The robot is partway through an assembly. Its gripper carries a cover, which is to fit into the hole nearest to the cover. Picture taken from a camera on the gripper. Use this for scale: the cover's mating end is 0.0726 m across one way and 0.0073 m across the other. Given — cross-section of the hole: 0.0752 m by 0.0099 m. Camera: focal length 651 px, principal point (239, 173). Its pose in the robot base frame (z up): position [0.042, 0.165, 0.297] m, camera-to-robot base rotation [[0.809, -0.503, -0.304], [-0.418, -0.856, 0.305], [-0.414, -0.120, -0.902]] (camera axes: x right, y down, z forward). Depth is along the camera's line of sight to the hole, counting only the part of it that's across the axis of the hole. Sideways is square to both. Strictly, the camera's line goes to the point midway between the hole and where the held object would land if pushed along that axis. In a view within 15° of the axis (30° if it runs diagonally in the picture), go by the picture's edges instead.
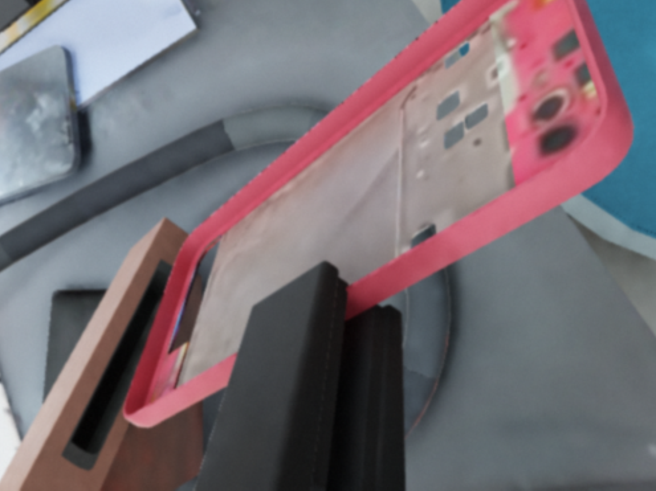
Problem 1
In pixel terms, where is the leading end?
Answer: (162, 326)

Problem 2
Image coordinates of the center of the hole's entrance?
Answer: (130, 352)

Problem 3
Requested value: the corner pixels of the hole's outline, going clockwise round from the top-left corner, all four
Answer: (157, 268), (177, 282), (95, 457), (69, 442)

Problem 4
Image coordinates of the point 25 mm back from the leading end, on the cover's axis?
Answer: (204, 296)

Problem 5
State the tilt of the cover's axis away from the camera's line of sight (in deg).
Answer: 37

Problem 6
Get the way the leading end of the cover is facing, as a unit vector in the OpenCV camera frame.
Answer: [-0.58, 0.52, 0.63]

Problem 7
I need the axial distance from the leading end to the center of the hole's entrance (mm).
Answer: 30.4

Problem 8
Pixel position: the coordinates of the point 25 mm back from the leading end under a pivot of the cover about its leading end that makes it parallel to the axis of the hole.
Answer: (203, 297)

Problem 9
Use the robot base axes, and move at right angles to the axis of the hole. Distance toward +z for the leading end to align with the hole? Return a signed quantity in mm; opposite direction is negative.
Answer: -4.0

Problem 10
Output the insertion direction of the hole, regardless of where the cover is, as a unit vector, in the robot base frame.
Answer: [-0.91, 0.00, -0.41]

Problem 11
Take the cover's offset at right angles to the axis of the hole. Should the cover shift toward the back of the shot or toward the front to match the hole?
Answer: Toward the back

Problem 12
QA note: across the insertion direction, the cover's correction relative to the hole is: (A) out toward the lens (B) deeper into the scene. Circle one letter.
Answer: B

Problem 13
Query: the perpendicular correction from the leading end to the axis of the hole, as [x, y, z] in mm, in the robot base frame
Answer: [1.8, 0.4, -4.0]

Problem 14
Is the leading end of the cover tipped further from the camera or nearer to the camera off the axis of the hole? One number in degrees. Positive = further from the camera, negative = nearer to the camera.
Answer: -1

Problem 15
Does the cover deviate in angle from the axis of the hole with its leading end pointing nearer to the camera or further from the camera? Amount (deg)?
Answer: 1 degree nearer

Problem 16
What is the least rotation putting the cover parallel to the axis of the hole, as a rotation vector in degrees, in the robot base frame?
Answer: [0, -1, 0]

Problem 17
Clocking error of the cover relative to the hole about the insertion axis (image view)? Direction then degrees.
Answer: CCW 5 deg

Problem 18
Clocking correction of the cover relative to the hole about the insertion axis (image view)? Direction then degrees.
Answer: CW 5 deg
